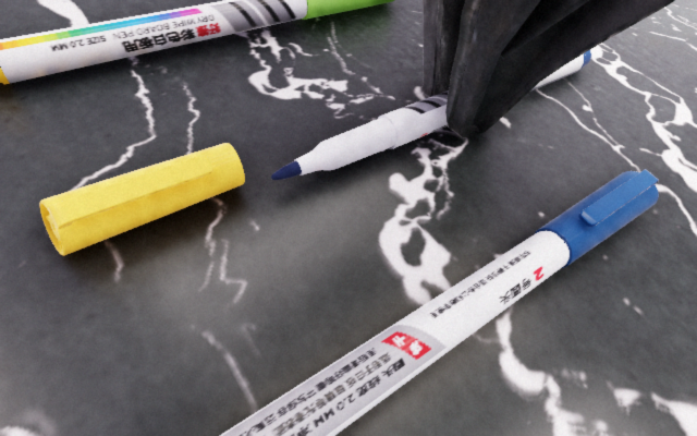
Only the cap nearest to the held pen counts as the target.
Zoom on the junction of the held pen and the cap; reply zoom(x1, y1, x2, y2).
zoom(150, 80, 360, 290)
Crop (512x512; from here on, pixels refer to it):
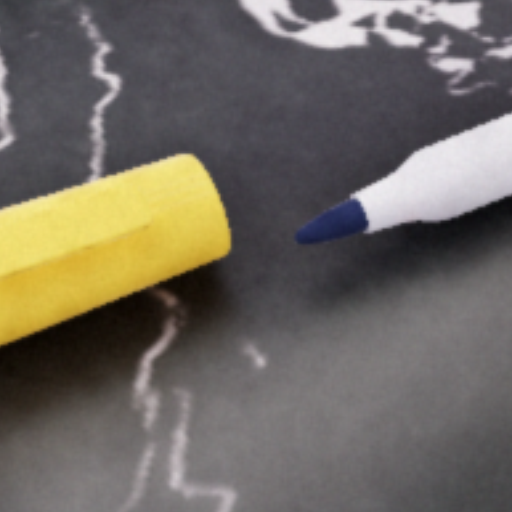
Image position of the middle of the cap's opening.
(205, 204)
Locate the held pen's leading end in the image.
(295, 239)
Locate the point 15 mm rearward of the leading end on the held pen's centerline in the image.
(418, 190)
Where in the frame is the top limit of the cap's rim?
(187, 160)
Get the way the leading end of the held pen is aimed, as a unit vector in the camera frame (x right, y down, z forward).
[-0.80, 0.39, -0.46]
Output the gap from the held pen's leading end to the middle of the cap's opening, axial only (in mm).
5.7
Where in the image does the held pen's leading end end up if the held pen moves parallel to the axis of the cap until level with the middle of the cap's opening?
(243, 259)
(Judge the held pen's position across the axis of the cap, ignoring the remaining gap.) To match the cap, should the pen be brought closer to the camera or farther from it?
Farther
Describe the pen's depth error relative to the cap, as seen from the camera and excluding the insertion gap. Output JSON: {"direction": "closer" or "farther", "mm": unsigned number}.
{"direction": "closer", "mm": 4.8}
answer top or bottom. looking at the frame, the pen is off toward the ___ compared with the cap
bottom
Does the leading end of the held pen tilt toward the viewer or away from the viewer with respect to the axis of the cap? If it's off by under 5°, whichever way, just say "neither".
neither
